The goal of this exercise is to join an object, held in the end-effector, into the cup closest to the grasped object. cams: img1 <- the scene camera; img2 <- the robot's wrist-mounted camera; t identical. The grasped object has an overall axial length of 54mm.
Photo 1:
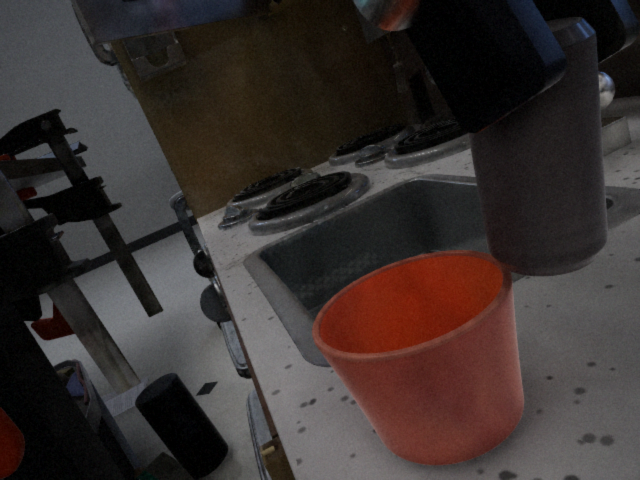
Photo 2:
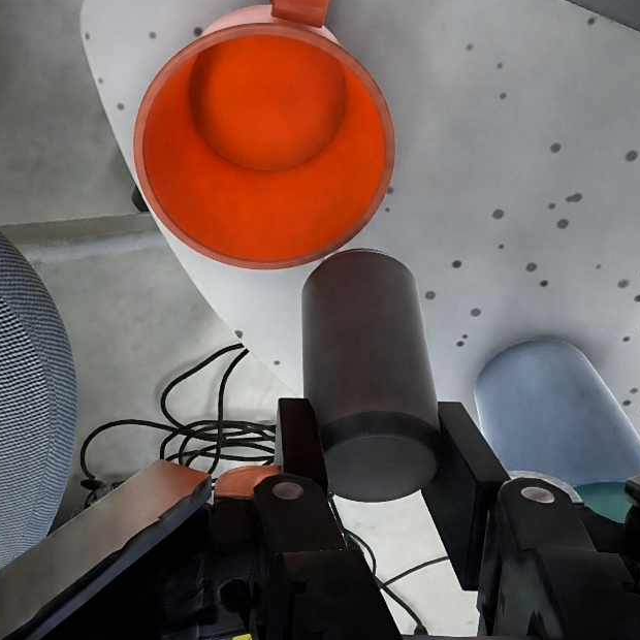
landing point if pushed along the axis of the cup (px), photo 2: (357, 279)
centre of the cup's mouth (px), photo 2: (264, 159)

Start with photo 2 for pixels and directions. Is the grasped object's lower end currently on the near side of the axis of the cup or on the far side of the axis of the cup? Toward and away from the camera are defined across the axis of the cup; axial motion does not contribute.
far side

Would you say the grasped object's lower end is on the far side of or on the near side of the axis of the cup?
far side
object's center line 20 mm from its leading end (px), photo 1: (537, 179)
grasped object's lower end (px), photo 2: (358, 286)
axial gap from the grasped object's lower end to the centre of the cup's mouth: 3.1 mm
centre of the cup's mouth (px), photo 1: (405, 296)
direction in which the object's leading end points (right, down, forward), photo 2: [0.01, -0.72, 0.69]
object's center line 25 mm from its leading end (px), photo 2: (365, 361)

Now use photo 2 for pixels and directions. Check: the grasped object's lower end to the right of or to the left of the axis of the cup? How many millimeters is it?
20.1 mm right

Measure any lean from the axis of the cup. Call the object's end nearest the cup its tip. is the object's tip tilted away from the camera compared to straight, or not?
no

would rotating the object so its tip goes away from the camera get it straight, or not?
yes
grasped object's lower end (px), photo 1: (546, 252)
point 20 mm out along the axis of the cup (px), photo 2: (262, 201)
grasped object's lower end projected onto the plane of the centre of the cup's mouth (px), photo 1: (549, 263)
